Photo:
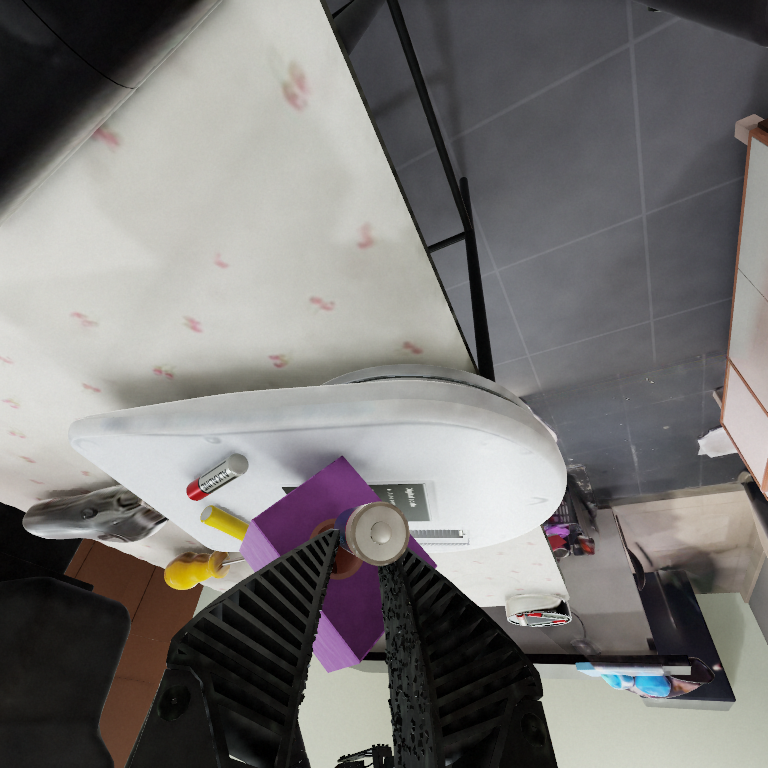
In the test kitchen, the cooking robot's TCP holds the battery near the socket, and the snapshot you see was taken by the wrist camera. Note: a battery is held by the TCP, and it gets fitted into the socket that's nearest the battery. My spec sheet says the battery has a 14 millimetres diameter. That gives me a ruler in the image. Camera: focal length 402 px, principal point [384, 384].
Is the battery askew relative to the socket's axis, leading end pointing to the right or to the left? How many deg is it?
9° right
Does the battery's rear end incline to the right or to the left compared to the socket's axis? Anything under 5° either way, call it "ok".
left
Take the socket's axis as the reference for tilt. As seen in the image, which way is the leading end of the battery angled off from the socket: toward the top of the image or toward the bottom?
top
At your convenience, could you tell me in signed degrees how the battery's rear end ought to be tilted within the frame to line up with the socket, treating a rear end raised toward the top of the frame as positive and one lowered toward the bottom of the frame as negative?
+21°
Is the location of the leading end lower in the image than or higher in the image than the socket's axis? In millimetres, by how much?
0.2 mm higher
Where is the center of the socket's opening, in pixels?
[337, 547]
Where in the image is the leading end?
[353, 529]
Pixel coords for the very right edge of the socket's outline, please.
[360, 550]
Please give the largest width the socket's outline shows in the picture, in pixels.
51
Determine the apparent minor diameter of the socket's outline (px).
46
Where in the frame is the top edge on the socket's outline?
[339, 523]
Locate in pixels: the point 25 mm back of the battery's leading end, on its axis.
[364, 530]
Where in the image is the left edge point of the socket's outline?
[313, 544]
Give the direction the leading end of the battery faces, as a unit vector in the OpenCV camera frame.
[-0.20, 0.32, 0.93]
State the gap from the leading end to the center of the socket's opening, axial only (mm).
20.0
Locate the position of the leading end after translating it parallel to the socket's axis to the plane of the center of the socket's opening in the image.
[336, 547]
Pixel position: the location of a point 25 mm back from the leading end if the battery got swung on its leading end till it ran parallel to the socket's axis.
[381, 501]
